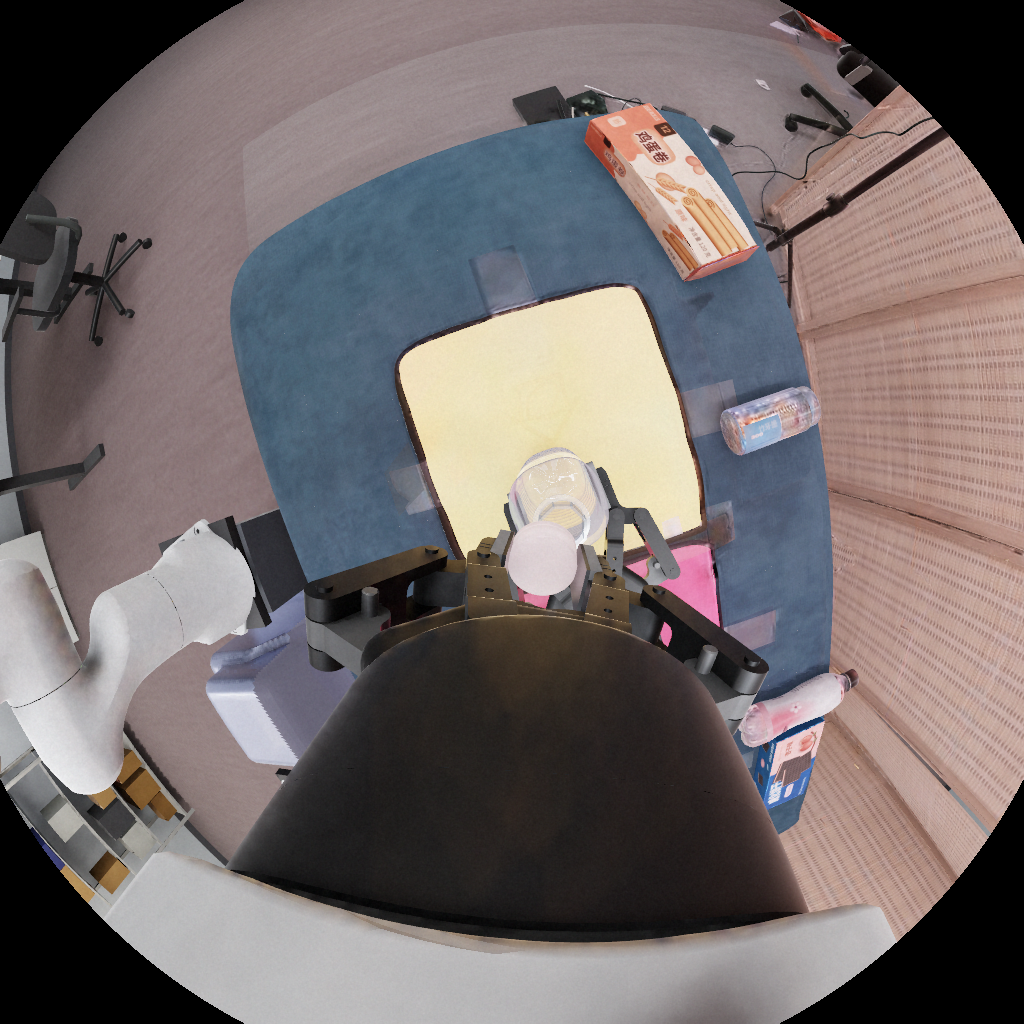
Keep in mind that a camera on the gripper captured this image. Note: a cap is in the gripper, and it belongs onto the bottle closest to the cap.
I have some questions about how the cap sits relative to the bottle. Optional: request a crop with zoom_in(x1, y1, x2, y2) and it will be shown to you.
zoom_in(460, 480, 610, 630)
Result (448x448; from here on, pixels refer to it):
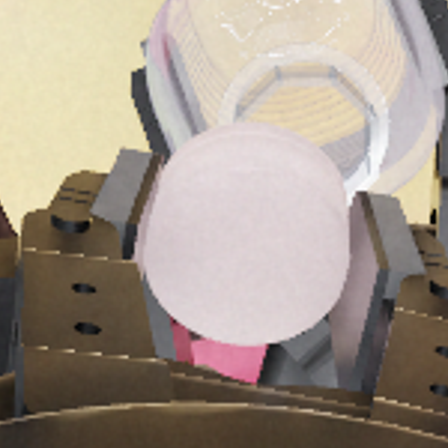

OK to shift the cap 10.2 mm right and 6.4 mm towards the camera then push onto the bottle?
Not yet. Swing the cap's tail end 4° right and 10° towards the camera, pivoting on its leading end. Then make that move, and slide it straight on.
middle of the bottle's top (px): [306, 150]
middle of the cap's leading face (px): [250, 210]
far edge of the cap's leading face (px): [259, 293]
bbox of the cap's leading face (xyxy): [153, 121, 348, 293]
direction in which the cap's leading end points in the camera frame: [0.12, -0.38, 0.92]
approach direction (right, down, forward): [0.08, -0.21, 0.97]
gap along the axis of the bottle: 10.5 mm
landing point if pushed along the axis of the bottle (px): [250, 191]
